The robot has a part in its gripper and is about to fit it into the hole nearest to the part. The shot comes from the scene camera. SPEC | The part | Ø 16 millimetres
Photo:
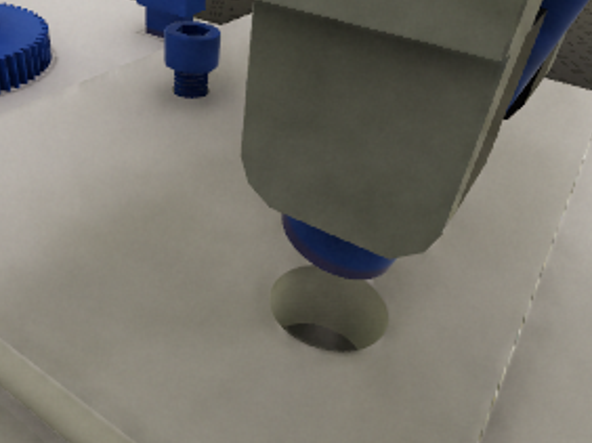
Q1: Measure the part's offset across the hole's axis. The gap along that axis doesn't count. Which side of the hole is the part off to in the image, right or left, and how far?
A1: Left, 1.1 mm

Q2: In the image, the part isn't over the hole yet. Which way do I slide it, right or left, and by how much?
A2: Right, 1.1 mm

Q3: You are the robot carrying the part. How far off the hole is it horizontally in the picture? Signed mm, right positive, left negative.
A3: -1.1 mm

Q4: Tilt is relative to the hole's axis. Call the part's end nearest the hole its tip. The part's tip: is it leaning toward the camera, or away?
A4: away

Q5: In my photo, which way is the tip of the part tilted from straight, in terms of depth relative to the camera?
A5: Away from the camera

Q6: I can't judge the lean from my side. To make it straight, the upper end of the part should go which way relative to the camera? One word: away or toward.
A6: away

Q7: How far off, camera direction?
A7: 1.5 mm too far from the camera.

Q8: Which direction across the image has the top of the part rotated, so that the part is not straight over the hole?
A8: Right
